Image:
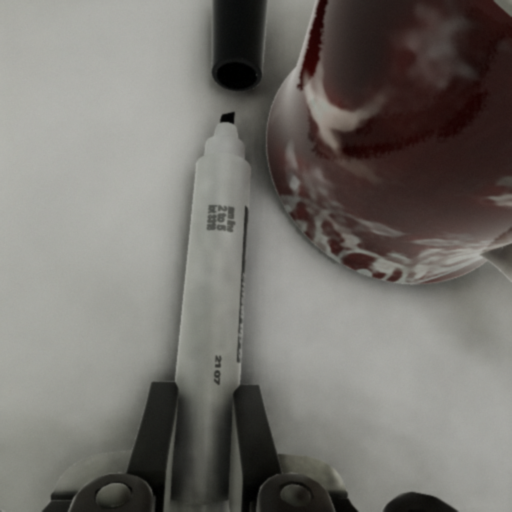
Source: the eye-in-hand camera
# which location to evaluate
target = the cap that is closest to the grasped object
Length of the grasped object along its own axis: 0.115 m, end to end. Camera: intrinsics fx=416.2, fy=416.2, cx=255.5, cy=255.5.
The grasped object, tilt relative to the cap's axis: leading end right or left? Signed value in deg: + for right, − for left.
1
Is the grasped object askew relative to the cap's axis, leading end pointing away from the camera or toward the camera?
Away
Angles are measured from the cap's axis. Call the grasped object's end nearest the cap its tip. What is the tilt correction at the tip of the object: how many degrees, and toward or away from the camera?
3° toward the camera
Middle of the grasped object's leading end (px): (229, 113)
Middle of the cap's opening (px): (236, 75)
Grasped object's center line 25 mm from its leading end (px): (224, 183)
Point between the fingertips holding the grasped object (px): (203, 420)
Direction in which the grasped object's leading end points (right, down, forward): [0.04, -0.95, 0.30]
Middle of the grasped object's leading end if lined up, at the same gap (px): (234, 113)
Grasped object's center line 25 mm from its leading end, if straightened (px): (225, 185)
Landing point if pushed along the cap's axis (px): (231, 75)
